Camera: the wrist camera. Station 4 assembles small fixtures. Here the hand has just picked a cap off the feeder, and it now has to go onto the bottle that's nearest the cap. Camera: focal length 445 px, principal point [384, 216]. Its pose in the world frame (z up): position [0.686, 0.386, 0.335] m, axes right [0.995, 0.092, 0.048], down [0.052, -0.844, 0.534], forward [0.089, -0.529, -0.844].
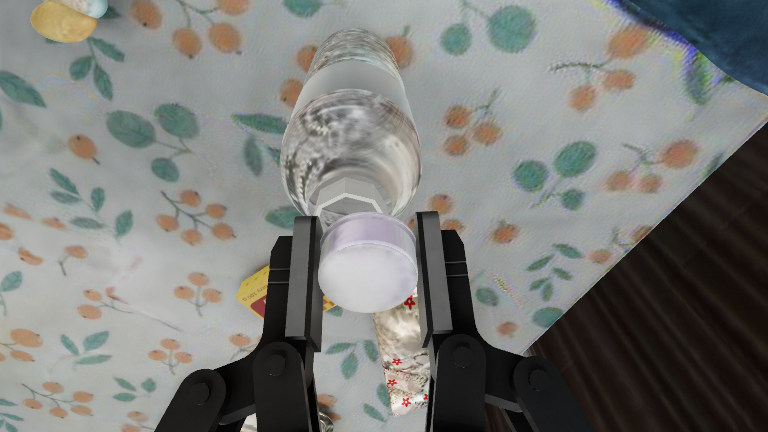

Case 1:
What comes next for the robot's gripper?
Swing the cap's back end 5° towards the camera, pivoting on its leading end. Shift the cap 6.0 mm left and 3.4 mm towards the camera. Then slide it straight on.

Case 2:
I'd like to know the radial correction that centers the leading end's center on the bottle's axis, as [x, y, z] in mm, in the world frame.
[-6.2, 3.0, 0.0]

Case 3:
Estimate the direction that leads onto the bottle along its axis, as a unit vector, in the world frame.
[0.00, 0.00, -1.00]

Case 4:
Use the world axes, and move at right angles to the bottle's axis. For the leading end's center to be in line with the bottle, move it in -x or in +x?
-x

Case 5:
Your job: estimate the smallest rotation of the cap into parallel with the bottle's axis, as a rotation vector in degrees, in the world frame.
[-5, 1, 0]

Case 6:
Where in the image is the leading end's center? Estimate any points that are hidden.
[368, 250]

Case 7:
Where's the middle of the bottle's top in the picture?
[350, 226]

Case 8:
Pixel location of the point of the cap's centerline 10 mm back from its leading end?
[368, 272]

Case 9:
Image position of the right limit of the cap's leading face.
[417, 250]

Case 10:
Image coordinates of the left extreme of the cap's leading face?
[319, 250]

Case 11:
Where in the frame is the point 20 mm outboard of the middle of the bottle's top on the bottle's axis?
[348, 264]

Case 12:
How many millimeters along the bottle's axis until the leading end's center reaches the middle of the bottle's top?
8.6 mm

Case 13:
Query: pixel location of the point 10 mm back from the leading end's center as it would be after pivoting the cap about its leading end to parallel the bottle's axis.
[369, 270]
